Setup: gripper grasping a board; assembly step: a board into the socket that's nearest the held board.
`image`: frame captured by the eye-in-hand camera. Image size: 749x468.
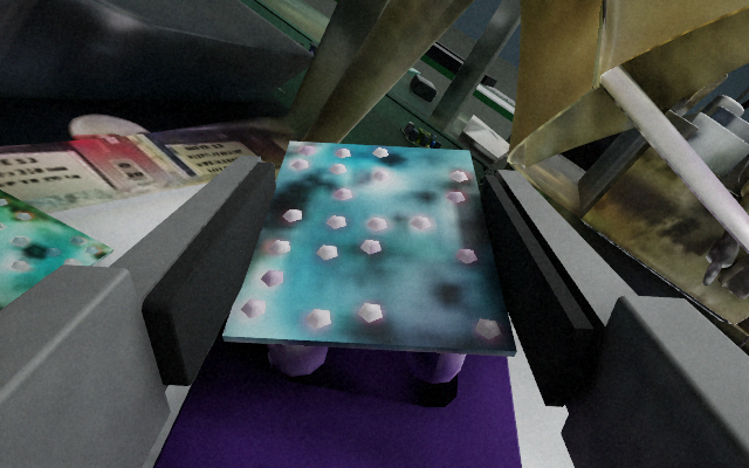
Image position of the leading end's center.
(371, 278)
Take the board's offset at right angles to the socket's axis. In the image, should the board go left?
No
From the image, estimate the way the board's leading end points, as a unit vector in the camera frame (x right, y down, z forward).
[-0.04, 0.72, 0.70]
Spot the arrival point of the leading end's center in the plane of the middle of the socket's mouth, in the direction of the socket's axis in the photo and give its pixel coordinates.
(368, 287)
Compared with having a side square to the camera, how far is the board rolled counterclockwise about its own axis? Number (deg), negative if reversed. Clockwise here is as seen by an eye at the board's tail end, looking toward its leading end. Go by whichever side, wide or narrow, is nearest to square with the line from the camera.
-1
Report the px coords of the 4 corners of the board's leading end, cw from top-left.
(309, 202), (443, 211), (462, 390), (265, 377)
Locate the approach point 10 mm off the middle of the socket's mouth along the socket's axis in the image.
(385, 258)
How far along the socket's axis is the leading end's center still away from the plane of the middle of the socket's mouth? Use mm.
3.2 mm
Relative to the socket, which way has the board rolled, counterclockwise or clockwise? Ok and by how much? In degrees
4° counterclockwise
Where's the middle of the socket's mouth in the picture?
(376, 288)
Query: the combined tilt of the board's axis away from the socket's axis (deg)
8
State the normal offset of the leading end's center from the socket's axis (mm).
1.7
